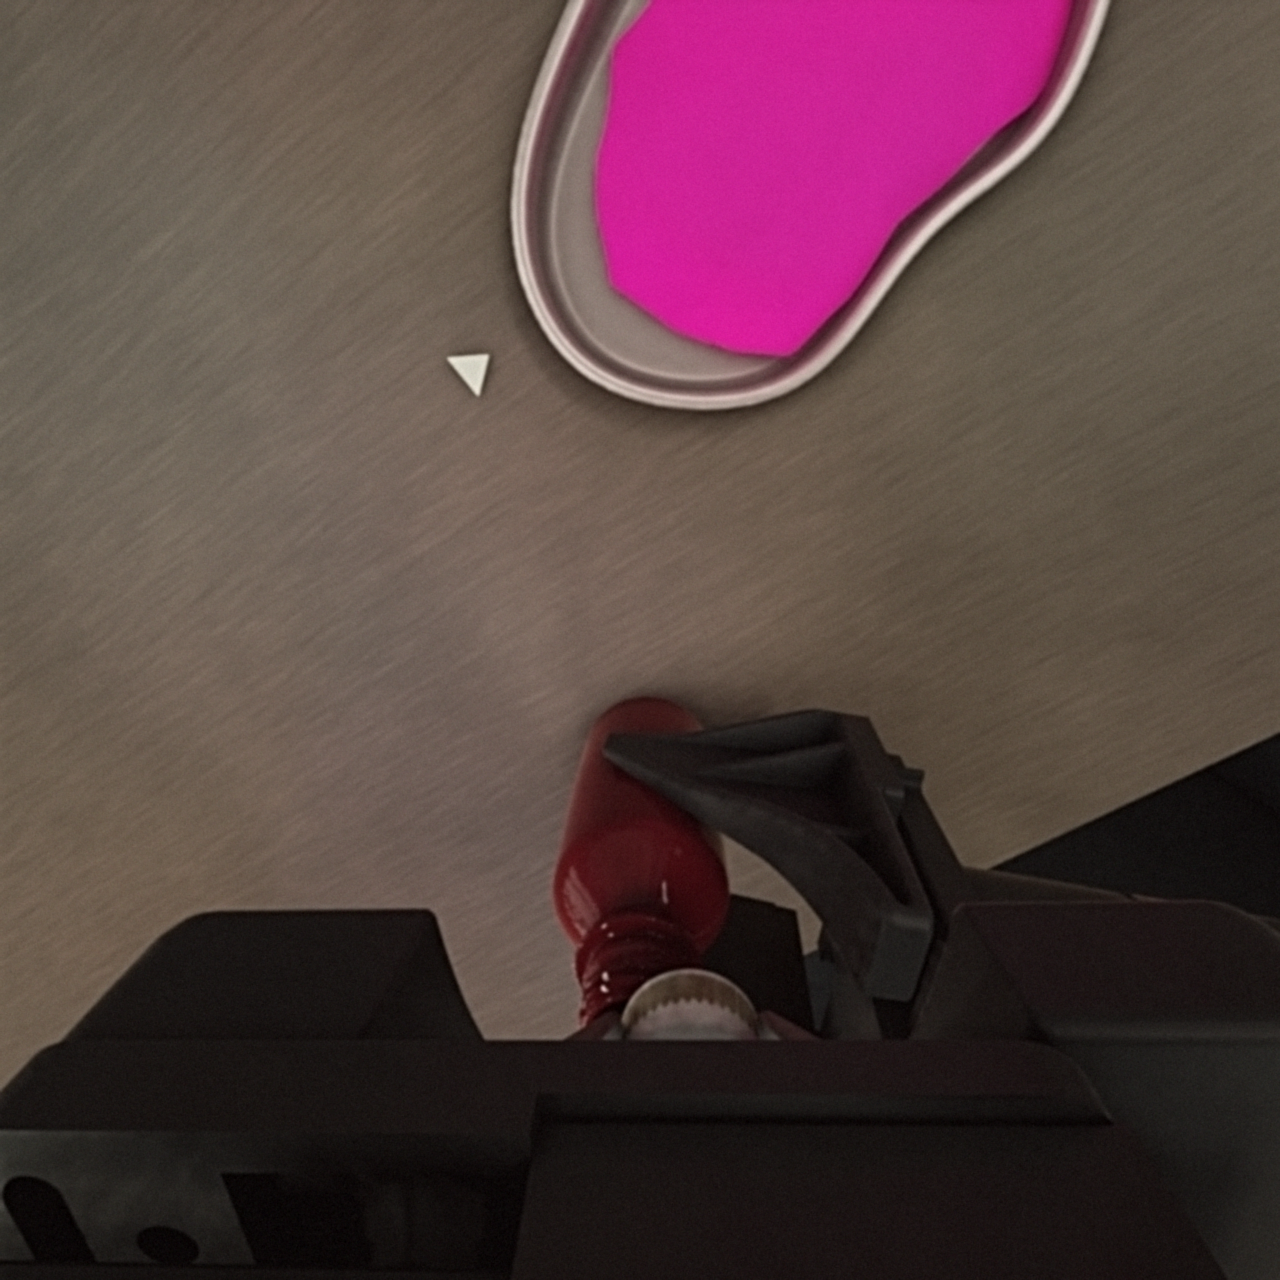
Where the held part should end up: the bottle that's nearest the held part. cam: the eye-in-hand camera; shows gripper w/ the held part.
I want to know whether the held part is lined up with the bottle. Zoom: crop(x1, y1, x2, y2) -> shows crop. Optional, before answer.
crop(450, 820, 820, 1190)
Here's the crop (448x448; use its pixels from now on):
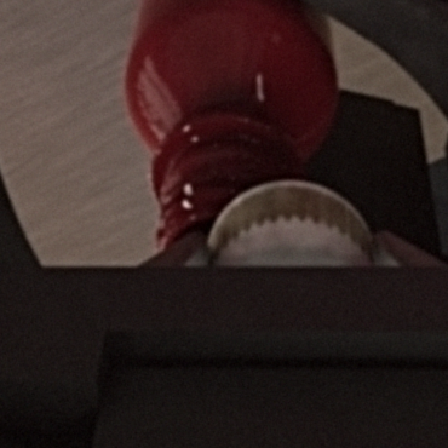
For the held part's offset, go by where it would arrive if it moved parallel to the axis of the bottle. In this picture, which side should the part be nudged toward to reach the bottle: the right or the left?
It should be nudged toward the left.
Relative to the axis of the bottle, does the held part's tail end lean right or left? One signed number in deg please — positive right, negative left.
+0.2
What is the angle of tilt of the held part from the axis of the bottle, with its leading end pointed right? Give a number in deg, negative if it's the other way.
-0.2
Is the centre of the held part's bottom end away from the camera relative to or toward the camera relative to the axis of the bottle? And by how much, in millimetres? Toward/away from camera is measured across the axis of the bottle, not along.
9 mm toward
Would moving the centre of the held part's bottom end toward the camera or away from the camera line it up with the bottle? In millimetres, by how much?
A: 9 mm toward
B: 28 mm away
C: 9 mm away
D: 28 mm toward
C
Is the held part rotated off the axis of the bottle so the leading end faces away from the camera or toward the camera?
away
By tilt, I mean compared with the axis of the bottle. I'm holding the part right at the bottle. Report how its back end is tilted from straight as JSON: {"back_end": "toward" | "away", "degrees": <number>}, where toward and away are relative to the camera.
{"back_end": "toward", "degrees": 12.1}
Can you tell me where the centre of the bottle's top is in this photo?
(223, 260)
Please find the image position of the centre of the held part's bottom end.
(290, 257)
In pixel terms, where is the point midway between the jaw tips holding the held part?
(283, 254)
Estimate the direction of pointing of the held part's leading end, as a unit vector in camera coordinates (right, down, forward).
[0.03, -0.12, 0.99]
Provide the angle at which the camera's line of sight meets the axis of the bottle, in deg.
49.2
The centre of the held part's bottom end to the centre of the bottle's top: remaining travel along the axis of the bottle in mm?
7 mm
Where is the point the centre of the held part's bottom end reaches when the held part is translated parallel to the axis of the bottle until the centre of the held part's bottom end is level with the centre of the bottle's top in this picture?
(289, 226)
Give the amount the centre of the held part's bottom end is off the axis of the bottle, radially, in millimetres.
15
